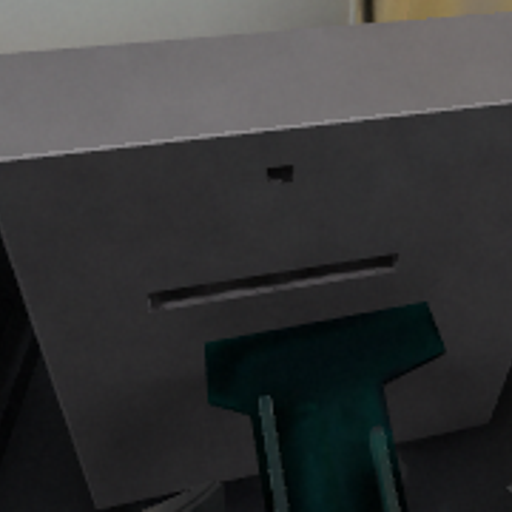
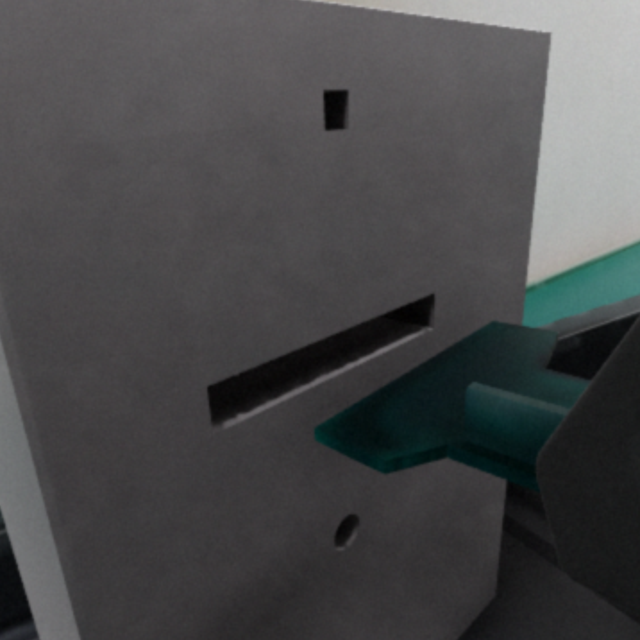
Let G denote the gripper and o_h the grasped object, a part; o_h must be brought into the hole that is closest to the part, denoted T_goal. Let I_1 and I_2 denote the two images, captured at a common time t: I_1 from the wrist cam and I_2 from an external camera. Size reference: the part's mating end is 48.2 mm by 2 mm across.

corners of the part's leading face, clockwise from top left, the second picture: [314, 428], [486, 319], [485, 329], [315, 440]
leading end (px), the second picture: [413, 370]
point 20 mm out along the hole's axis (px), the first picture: [291, 372]
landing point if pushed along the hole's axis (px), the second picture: [371, 358]

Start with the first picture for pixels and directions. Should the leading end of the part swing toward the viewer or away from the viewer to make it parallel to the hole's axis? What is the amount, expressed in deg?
1 degree away
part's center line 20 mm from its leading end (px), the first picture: [336, 417]
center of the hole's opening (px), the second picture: [342, 351]

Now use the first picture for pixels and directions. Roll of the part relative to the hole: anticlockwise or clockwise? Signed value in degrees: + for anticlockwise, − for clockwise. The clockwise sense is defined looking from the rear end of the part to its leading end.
3

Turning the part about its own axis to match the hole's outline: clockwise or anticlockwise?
clockwise
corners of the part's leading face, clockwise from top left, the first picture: [204, 342], [425, 295], [424, 300], [205, 347]
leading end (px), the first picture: [318, 320]

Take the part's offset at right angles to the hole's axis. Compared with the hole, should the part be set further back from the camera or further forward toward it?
Further forward

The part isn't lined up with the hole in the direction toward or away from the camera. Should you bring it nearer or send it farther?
Nearer
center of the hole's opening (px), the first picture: [277, 281]

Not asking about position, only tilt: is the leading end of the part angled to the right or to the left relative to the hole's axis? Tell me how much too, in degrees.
0 degrees
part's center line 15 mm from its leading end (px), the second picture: [504, 398]
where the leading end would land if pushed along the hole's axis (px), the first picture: [311, 285]
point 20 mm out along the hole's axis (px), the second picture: [455, 384]

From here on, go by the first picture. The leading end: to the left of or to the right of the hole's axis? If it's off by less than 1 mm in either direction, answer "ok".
right

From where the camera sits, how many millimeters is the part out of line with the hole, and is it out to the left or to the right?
7.0 mm, to the right
